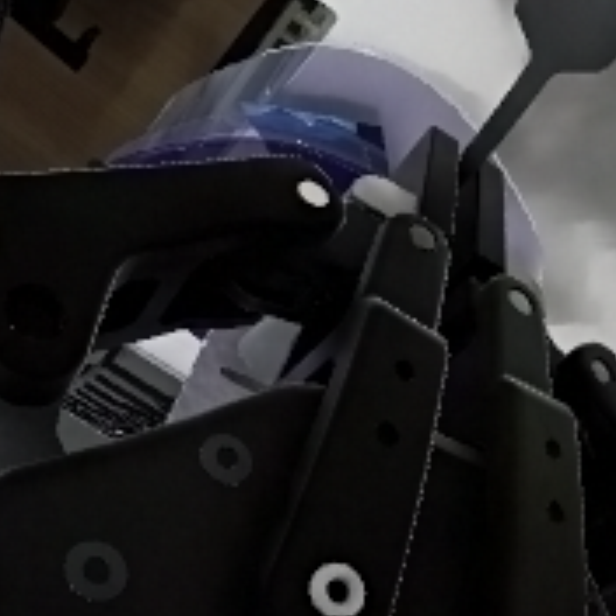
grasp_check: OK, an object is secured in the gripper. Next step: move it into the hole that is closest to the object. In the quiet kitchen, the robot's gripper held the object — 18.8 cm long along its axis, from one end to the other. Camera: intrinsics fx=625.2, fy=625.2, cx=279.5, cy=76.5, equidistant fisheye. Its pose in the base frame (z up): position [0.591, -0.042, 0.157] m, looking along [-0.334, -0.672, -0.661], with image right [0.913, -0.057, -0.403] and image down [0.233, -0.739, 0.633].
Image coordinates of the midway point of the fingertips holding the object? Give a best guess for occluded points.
[441, 180]
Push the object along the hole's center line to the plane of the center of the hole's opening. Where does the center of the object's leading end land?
[255, 373]
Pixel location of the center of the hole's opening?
[254, 386]
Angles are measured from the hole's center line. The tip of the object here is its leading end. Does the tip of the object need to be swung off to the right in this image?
Yes.
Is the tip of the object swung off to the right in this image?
No.
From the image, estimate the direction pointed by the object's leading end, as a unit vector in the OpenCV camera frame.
[-0.46, 0.73, 0.50]
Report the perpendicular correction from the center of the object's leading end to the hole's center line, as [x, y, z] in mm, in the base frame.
[1.5, -0.5, 4.0]
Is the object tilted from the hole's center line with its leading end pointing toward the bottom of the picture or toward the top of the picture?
down
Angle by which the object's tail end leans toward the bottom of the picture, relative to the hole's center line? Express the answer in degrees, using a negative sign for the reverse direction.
-13
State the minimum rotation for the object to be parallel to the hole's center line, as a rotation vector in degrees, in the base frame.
[17, -6, 7]
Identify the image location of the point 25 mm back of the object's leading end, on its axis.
[297, 333]
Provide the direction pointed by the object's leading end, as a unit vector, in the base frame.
[-0.42, -0.85, 0.31]
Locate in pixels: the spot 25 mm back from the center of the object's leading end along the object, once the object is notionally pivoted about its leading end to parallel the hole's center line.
[277, 351]
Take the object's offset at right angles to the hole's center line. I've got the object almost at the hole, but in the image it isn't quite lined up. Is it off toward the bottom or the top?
top
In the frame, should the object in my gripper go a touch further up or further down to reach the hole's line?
down
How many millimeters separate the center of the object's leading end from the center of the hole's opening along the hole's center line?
Can't tell exactly from this far: probably 0 to 14 mm. A closer look would help.
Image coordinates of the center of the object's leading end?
[258, 370]
